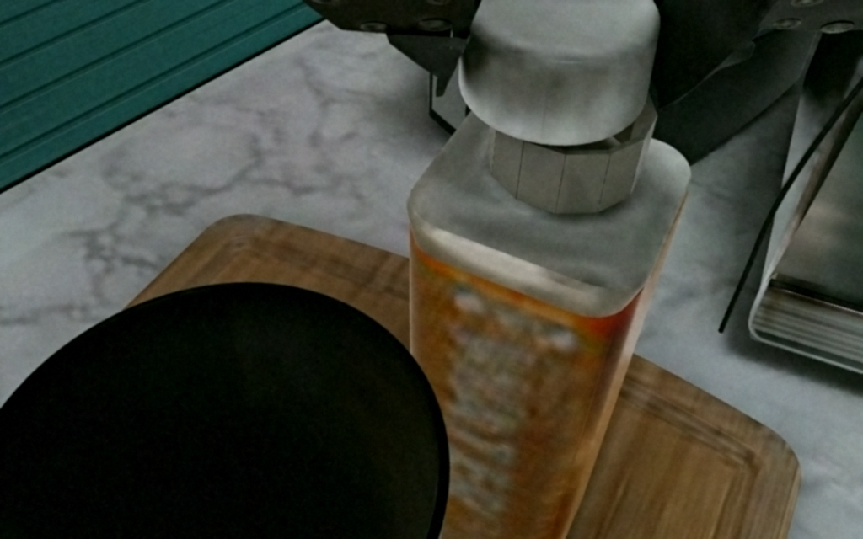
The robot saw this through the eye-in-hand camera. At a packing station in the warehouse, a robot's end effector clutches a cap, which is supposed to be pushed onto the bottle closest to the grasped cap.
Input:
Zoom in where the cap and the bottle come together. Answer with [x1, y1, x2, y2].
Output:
[460, 0, 840, 380]
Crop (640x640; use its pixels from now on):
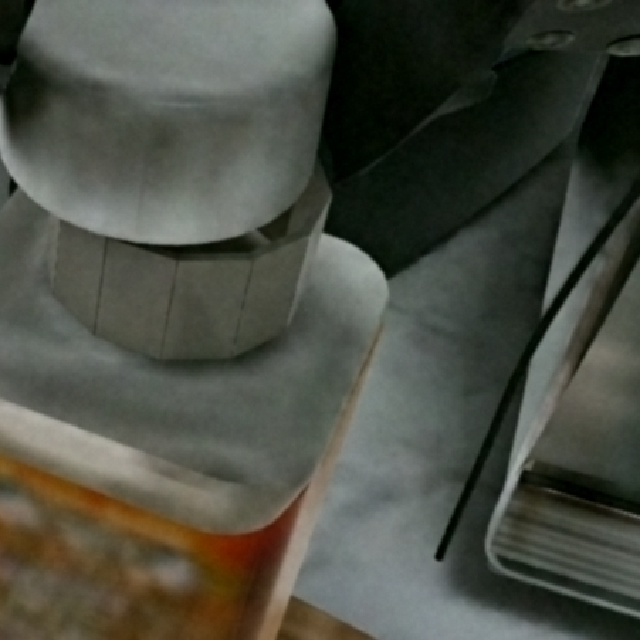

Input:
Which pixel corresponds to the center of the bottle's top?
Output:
[191, 174]

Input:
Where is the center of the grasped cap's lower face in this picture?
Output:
[153, 149]

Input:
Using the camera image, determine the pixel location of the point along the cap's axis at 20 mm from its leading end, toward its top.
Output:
[173, 15]

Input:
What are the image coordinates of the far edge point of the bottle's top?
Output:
[203, 97]

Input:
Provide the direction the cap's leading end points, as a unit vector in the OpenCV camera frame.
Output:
[-0.02, 0.67, 0.74]

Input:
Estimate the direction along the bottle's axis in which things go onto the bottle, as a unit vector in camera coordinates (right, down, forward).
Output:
[-0.02, 0.68, 0.74]

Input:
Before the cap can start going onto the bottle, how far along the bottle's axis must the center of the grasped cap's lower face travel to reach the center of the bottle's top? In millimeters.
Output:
1.9 mm

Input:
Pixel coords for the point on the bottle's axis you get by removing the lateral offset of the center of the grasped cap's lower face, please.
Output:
[193, 162]

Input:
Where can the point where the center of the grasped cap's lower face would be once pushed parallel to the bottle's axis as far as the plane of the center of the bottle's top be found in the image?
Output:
[152, 160]

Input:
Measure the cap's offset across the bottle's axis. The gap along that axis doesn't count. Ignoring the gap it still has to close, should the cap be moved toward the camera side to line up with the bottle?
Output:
Yes

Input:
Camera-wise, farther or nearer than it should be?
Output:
Farther

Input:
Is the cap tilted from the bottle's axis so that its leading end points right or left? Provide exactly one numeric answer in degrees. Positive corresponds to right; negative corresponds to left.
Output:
0

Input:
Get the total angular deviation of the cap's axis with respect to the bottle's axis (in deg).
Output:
0°
